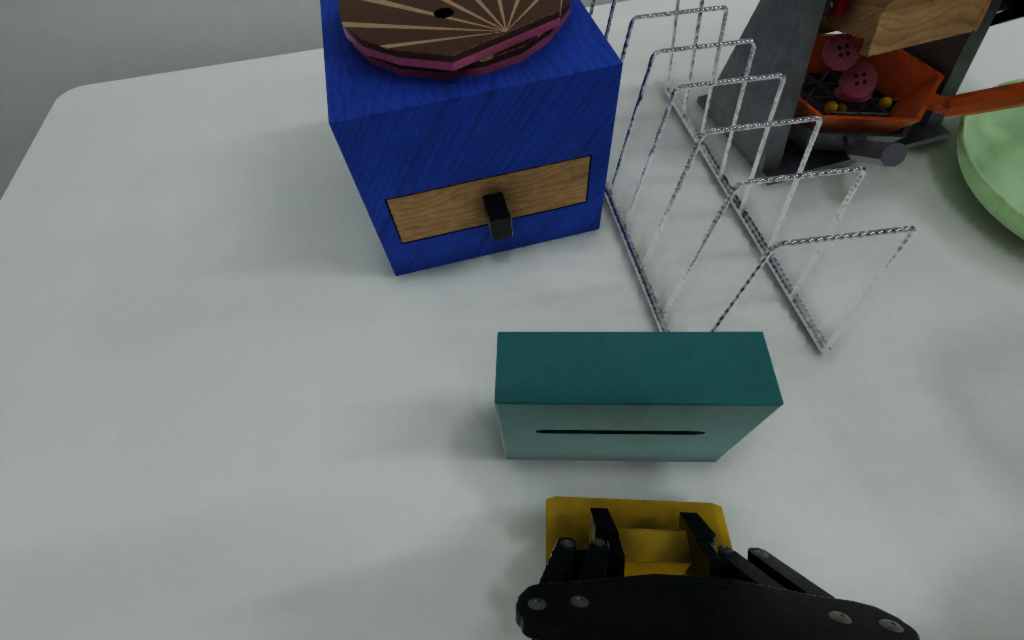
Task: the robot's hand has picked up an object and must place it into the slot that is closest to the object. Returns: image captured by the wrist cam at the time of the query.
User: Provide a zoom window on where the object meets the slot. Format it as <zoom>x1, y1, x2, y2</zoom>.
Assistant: <zoom>430, 240, 800, 610</zoom>
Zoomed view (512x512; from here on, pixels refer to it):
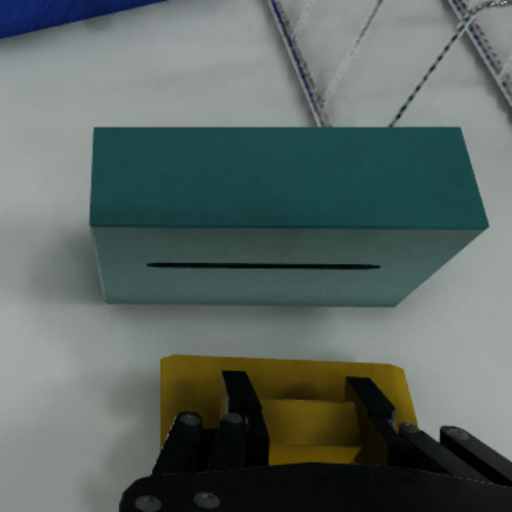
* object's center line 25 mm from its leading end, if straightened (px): (290, 456)
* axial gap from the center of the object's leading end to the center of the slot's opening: 2.70 cm
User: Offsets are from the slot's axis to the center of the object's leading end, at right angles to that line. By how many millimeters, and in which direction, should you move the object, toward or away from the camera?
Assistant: 6.4 mm toward the camera
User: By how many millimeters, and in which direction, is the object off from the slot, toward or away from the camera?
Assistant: 6.4 mm away from the camera
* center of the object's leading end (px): (280, 361)
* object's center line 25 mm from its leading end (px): (291, 452)
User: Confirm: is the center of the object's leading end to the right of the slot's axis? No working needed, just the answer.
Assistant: yes
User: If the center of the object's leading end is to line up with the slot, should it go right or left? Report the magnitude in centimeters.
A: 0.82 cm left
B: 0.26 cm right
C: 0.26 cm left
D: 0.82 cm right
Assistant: C
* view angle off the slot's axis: 72°
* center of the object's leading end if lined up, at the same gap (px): (270, 357)
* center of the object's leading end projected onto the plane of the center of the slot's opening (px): (271, 272)
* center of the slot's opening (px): (262, 266)
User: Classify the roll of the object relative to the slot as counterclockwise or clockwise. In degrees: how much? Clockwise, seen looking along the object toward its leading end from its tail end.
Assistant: clockwise, 1°
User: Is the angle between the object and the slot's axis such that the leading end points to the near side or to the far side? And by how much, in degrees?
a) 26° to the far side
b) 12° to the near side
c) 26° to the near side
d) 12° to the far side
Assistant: d
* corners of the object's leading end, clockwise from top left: (161, 353), (403, 363), (399, 369), (160, 359)
